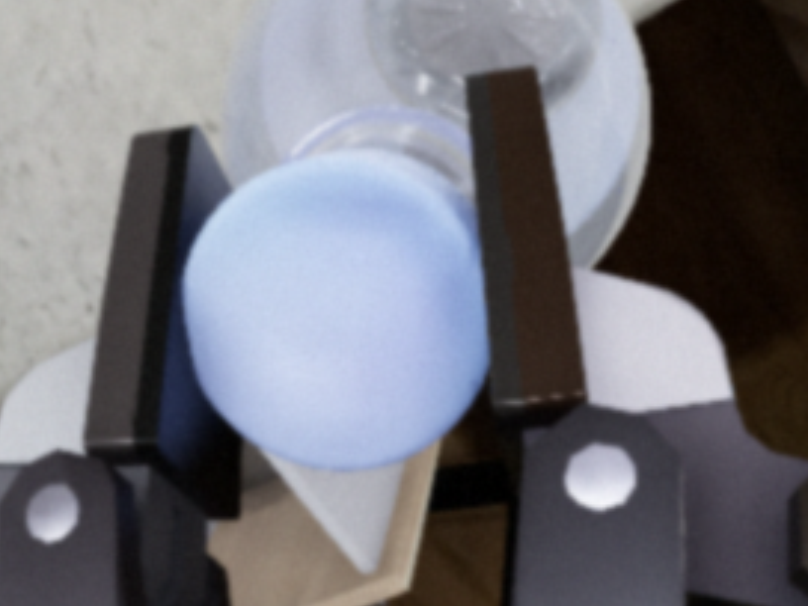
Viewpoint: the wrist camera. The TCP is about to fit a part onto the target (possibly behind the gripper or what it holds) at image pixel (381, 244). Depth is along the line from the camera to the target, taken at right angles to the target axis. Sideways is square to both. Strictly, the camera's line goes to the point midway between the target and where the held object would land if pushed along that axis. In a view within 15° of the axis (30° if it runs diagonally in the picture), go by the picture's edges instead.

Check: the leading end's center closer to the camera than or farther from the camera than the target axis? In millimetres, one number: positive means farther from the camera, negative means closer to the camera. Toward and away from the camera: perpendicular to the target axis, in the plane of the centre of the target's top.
2.9
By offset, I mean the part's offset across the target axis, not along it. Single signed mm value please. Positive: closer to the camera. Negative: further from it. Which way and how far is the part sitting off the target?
-2.9
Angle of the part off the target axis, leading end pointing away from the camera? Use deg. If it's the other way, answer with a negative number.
13
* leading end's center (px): (361, 286)
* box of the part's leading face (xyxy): [230, 149, 497, 416]
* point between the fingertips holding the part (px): (349, 155)
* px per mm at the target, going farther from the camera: 8.0
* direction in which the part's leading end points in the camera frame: [0.15, -0.06, 0.99]
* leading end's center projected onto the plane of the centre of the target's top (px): (370, 265)
